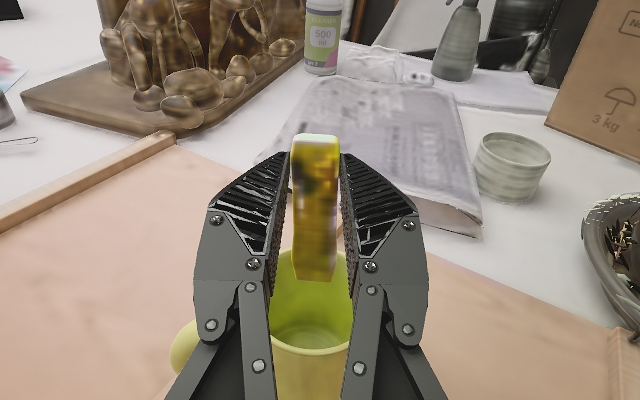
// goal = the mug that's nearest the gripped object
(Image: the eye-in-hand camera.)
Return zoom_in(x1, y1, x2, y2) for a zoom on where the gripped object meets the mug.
zoom_in(170, 100, 470, 400)
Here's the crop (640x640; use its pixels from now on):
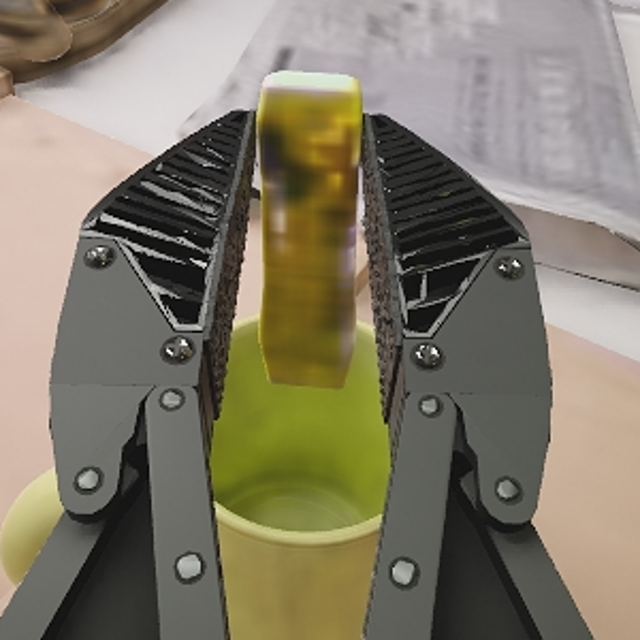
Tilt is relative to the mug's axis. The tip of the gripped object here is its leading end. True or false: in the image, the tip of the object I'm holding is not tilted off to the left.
True
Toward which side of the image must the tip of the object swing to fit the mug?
Left
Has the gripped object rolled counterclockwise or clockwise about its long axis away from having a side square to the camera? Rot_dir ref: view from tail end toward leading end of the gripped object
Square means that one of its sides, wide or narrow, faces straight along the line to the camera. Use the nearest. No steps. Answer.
Clockwise
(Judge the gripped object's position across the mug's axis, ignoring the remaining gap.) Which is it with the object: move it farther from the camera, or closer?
Move it closer to the camera, 9 mm.
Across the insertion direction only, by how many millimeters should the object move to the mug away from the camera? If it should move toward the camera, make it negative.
-9 mm
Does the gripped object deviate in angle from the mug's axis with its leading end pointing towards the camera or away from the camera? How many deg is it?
4° towards
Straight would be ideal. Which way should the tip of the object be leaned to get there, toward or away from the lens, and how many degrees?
Away from the lens, 4°
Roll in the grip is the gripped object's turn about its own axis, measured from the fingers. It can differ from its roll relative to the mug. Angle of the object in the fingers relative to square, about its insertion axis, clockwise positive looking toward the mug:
+6°
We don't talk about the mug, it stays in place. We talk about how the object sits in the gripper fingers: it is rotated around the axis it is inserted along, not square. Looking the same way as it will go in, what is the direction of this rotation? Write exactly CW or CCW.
CW
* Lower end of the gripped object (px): [307, 378]
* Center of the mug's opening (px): [305, 409]
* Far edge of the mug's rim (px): [313, 314]
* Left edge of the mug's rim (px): [174, 397]
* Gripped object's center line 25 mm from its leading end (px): [307, 312]
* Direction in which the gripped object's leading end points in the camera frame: [-0.01, 0.82, 0.57]
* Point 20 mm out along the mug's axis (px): [309, 361]
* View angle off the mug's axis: 38°
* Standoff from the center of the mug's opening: 2 mm
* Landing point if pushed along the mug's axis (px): [306, 383]
